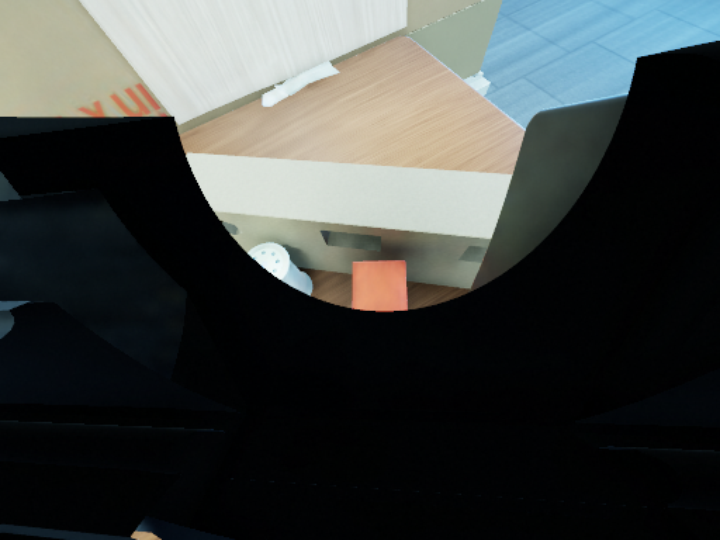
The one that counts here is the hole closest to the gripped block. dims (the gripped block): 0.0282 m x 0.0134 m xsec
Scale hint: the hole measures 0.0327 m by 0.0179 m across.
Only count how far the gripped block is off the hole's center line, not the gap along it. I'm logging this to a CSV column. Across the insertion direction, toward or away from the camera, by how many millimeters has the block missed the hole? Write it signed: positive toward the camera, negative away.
-4
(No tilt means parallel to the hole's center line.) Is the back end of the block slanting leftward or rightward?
It slants rightward.
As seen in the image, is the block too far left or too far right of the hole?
Too far right
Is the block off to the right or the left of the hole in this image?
The right
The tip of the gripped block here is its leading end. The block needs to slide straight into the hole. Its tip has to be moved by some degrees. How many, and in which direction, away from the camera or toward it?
10 degrees, away from the camera.
